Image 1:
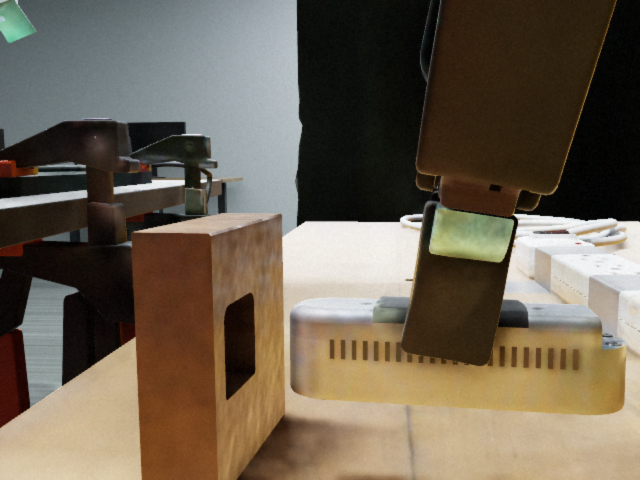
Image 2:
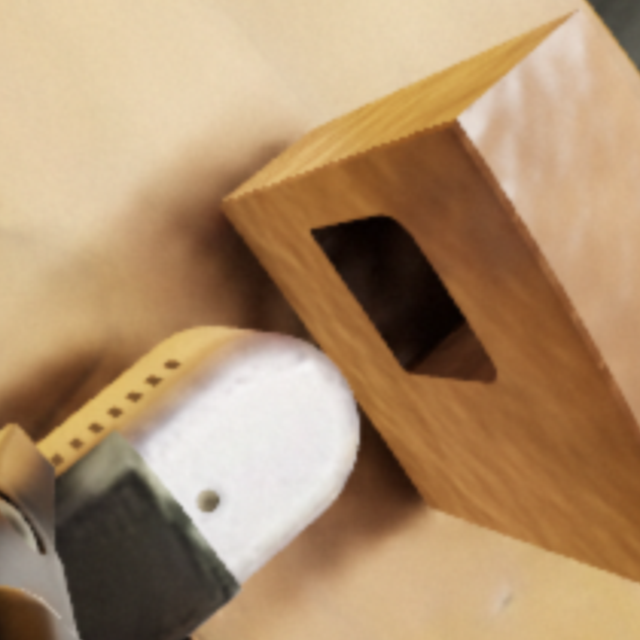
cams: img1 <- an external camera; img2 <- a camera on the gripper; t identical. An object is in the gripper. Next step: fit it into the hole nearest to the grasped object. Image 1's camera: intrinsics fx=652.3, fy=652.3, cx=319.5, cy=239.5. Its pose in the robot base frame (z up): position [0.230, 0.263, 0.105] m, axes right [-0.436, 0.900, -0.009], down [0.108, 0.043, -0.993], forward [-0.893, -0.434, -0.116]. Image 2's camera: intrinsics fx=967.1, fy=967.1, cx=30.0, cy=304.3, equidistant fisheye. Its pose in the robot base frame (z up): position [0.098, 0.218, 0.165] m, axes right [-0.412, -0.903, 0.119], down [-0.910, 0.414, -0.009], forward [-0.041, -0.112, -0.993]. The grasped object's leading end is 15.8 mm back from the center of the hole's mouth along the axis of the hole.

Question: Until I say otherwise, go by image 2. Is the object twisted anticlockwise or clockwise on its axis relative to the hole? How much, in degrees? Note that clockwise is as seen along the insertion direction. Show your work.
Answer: Across its leading end, its midline runs from (280, 328) to (332, 400)
Matched to the hole, that would run from (279, 328) to (332, 400)
So it's rolled about 2° clockwise
So: clockwise, 2°
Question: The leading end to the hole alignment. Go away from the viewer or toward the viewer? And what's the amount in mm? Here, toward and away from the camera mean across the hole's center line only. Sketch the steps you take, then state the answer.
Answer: Image 2: leading end at (306, 364), hole at (401, 301)
Image 1: leading end at (291, 344), hole at (240, 342)
Let g be the gap along the axis, d the offset away from image 2's camera, and s the offset downward in image 2
s ≈ -2.0 mm
In image 2 it looks 13.9 mm out along the axis: 0.92 g + 0.39 d = 13.9
In image 1 it looks -0.2 mm across the axis (down is positive): 0.83 d - 0.56 s = -0.2
Solving: g = 15.8 mm, d = -1.6 mm
So: away, 1.6 mm
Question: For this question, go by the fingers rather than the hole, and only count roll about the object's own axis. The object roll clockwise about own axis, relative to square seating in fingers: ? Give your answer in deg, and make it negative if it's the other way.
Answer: 3
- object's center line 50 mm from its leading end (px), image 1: (474, 352)
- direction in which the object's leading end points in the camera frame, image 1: [-0.98, -0.01, 0.20]
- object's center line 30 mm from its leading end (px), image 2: (121, 525)
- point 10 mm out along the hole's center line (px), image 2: (347, 350)
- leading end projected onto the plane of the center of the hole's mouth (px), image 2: (395, 286)
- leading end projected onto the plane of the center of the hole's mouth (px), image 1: (237, 342)
